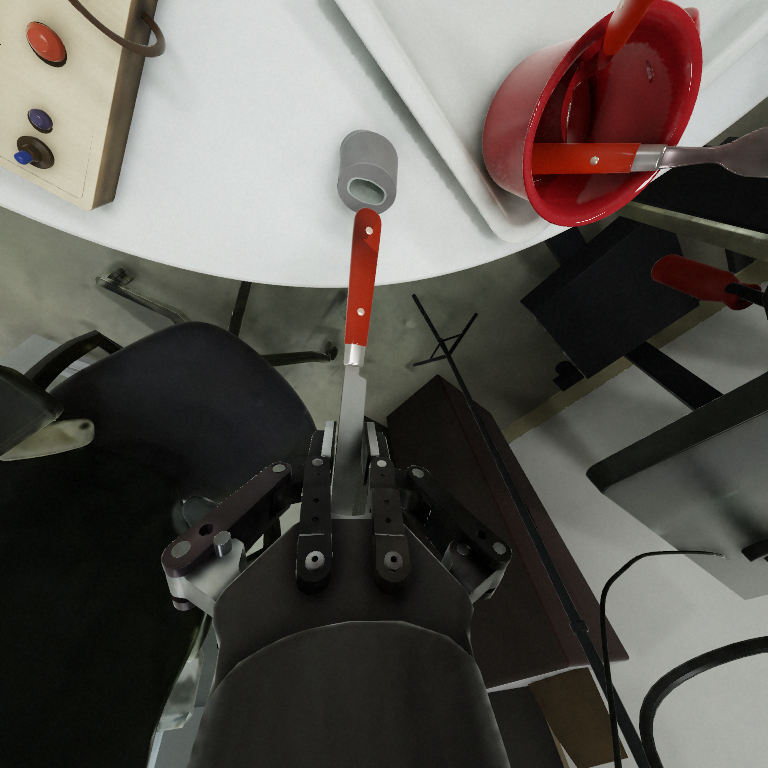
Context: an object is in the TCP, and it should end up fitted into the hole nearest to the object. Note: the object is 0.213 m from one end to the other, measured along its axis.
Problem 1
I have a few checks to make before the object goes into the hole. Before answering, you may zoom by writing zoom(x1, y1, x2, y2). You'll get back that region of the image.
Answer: zoom(330, 130, 510, 310)
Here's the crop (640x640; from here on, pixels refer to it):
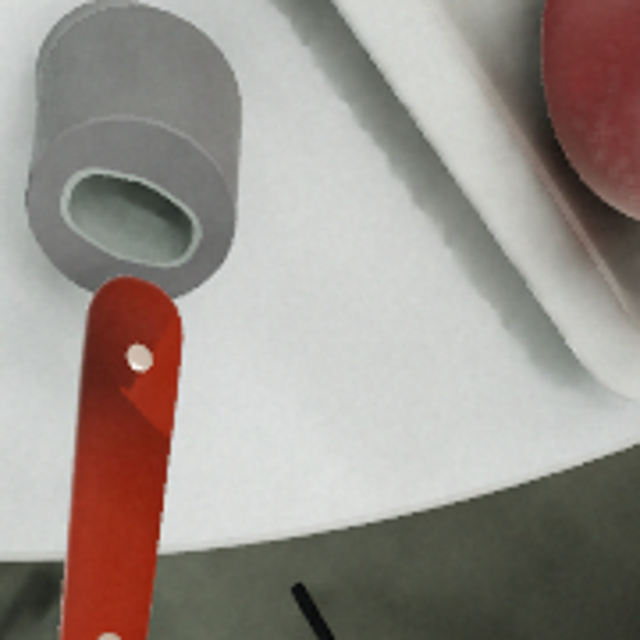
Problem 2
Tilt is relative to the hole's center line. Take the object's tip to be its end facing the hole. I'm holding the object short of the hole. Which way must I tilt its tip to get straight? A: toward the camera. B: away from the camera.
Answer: B
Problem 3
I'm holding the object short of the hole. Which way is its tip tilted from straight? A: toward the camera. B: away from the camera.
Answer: A
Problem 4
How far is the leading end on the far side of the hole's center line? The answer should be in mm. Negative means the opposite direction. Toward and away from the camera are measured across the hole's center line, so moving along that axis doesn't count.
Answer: -0.4
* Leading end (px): (139, 282)
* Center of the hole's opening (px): (131, 220)
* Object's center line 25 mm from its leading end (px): (125, 419)
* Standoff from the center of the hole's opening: 14.1 mm
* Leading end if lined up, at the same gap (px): (125, 282)
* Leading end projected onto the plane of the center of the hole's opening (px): (144, 220)
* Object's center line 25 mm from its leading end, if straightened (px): (129, 398)
